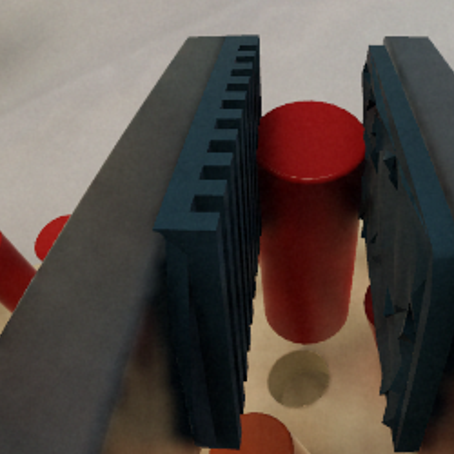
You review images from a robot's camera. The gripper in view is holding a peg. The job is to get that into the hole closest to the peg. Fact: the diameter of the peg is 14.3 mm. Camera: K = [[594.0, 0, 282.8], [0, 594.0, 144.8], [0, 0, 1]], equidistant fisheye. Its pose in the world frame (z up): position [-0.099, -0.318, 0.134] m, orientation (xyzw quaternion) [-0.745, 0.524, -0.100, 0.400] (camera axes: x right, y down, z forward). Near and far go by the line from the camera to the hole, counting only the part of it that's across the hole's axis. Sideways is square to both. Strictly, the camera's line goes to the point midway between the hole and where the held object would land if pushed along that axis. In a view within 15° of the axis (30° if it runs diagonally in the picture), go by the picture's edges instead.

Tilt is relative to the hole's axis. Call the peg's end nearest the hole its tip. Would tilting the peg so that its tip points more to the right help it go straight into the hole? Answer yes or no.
yes

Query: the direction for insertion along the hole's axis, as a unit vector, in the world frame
[0.00, 0.00, -1.00]

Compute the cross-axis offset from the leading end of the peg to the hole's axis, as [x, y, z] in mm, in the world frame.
[-2.4, 9.8, 0.0]

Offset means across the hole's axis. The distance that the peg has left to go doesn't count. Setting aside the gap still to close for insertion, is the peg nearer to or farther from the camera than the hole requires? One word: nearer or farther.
nearer

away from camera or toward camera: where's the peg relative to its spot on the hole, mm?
toward camera, 6.1 mm

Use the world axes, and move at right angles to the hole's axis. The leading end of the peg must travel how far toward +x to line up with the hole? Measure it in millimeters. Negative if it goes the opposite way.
-2.4

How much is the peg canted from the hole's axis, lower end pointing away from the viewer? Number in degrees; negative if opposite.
7

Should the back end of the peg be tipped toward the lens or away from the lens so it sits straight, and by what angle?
Away from the lens, 7°

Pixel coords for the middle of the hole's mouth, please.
[297, 377]

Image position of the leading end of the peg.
[306, 308]

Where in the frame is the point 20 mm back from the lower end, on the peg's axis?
[307, 239]

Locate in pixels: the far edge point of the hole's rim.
[284, 354]

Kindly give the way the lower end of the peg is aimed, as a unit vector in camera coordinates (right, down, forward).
[0.02, 0.72, 0.69]

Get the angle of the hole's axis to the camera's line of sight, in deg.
28 degrees

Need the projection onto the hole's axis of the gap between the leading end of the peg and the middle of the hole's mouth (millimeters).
32.2 mm

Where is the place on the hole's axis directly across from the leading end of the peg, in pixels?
[252, 306]

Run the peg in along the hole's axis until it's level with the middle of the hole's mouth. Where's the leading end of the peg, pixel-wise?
[342, 381]
